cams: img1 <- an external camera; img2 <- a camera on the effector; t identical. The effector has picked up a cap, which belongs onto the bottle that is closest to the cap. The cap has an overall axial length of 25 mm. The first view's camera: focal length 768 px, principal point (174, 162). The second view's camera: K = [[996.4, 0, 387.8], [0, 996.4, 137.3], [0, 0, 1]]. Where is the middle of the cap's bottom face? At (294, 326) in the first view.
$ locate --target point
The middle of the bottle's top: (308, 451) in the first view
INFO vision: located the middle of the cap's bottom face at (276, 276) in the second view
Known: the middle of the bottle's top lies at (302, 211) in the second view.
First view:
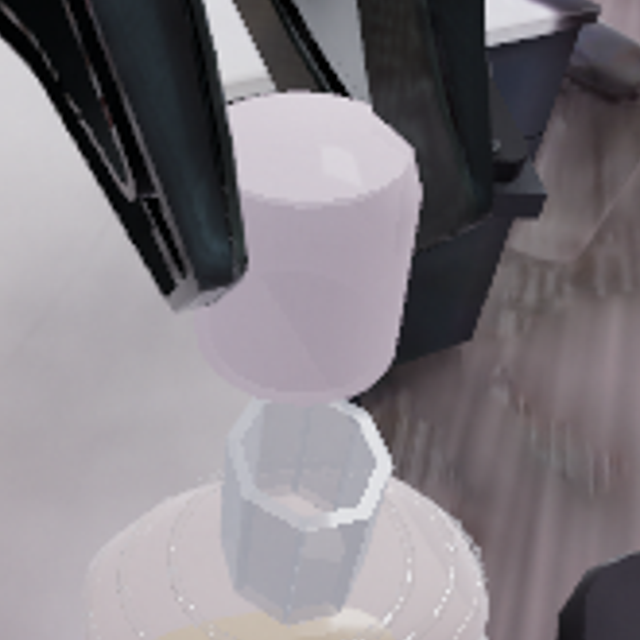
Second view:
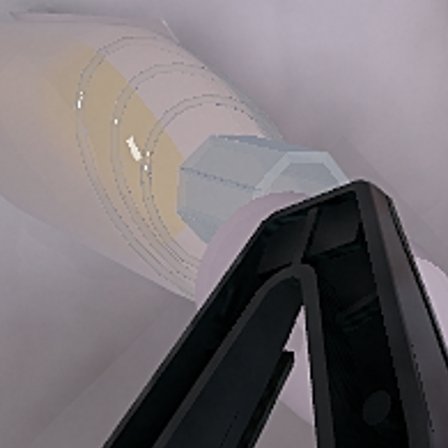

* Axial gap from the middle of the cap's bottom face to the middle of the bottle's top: 7.1 mm
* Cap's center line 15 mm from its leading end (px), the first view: (299, 212)
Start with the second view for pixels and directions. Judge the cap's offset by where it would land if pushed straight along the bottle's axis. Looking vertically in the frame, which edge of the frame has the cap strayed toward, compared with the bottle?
The bottom edge
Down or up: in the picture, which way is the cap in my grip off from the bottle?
down
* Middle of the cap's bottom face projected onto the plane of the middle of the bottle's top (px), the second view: (245, 264)
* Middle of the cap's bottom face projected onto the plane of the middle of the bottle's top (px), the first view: (288, 368)
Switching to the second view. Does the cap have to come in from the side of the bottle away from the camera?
No
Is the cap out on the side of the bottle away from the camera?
No
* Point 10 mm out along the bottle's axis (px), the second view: (349, 225)
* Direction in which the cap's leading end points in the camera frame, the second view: [-0.58, -0.20, 0.79]
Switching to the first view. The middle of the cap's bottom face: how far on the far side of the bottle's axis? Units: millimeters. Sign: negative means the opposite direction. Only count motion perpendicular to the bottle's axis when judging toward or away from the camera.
9.7
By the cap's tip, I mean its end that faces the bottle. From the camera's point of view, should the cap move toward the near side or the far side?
Toward the near side.
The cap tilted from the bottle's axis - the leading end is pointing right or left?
Right
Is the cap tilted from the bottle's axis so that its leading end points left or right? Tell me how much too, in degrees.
4° right
